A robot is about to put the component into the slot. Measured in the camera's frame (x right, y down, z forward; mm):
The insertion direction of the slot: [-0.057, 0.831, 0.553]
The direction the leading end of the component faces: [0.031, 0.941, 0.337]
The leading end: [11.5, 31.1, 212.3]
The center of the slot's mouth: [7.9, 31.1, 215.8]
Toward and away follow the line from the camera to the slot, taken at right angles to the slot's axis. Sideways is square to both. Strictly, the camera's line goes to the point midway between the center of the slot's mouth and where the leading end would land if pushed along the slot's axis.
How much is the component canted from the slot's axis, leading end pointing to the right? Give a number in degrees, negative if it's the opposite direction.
6
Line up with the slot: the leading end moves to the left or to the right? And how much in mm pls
Left, 3.8 mm
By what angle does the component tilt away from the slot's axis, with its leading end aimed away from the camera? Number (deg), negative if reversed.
-13
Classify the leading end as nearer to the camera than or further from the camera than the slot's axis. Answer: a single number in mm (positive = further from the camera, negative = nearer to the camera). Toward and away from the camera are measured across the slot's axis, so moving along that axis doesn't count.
-2.5
